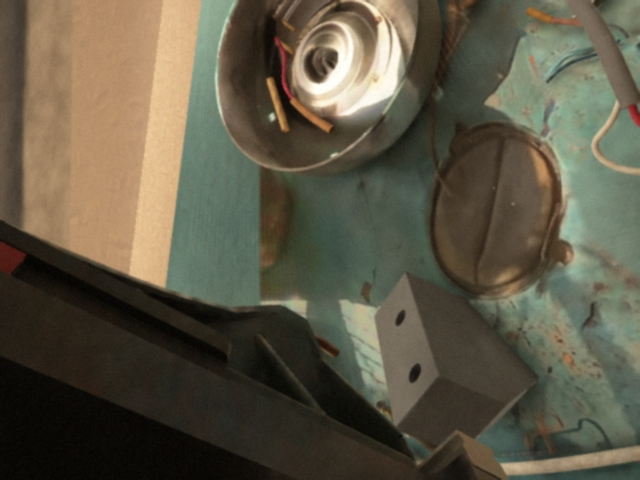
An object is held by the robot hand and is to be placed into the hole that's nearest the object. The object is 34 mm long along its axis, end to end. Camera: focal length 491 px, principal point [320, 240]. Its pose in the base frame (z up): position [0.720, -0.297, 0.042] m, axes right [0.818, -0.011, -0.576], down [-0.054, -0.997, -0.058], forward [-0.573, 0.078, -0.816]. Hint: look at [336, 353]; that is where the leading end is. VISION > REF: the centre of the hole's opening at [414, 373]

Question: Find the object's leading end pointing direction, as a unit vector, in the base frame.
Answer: [0.34, -0.48, -0.81]
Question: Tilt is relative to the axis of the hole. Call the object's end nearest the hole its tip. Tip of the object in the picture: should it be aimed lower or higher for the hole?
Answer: higher
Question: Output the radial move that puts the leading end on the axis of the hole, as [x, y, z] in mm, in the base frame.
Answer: [5.8, 3.6, 2.6]
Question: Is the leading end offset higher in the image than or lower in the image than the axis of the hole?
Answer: lower
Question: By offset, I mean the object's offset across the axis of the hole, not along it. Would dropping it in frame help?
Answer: No
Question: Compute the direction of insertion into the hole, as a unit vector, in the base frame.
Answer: [0.57, -0.40, -0.72]
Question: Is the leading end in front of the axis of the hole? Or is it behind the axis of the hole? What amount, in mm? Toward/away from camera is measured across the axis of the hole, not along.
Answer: behind, 6 mm
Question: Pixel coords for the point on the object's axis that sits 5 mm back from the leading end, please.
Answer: [326, 347]
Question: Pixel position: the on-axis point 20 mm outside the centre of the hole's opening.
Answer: [366, 353]
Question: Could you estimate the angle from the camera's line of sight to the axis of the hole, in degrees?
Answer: 61 degrees
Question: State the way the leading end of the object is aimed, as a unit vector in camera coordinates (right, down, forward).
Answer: [0.75, 0.51, 0.42]
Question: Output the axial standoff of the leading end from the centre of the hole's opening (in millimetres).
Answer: 28 mm
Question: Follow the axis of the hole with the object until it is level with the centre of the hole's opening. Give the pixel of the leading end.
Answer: [403, 380]
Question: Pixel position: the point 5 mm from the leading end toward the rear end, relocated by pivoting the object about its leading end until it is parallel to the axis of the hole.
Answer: [324, 348]
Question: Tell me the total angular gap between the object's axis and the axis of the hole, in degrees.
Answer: 15 degrees
